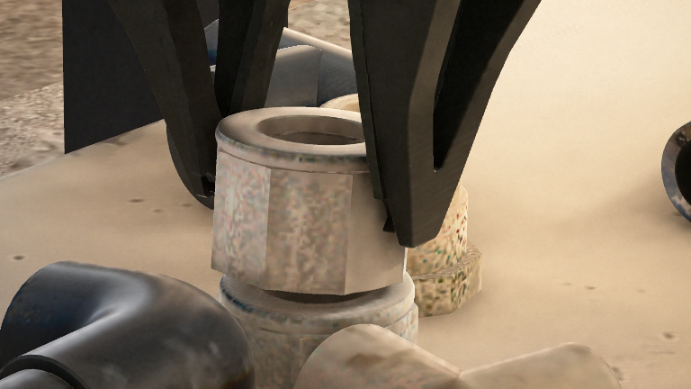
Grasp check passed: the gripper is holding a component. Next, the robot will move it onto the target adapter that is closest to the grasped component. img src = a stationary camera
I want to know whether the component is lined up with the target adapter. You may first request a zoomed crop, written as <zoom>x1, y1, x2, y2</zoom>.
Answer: <zoom>120, 9, 500, 389</zoom>
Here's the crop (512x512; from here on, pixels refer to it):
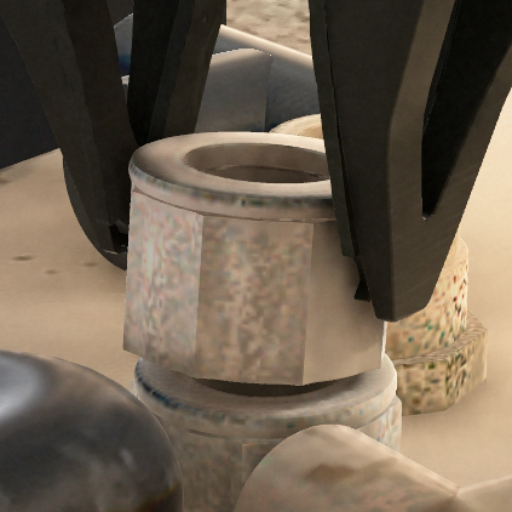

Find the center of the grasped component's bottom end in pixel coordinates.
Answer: [253, 344]

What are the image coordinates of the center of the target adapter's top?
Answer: [265, 365]

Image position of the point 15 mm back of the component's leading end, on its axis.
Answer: [260, 243]

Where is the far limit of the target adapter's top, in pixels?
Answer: [265, 318]

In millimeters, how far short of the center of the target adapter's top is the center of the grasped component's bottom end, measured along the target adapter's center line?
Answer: 3.0 mm

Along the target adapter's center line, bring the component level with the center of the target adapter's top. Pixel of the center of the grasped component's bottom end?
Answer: [253, 364]

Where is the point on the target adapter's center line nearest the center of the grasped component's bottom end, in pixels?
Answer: [265, 346]

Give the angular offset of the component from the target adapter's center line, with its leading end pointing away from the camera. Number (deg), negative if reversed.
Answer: -5

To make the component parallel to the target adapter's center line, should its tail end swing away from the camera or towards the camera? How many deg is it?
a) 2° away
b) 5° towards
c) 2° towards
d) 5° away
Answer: b

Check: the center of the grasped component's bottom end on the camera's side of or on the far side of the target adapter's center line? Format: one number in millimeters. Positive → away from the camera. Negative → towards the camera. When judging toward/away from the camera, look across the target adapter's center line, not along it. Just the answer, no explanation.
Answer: 0.5

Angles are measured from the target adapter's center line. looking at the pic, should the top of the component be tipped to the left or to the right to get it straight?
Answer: left

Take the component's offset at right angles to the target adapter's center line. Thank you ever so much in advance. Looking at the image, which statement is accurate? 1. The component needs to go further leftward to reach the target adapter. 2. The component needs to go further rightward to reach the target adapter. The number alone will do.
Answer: 2

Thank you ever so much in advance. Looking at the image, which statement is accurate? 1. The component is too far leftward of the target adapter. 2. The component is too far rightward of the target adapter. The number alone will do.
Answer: 1
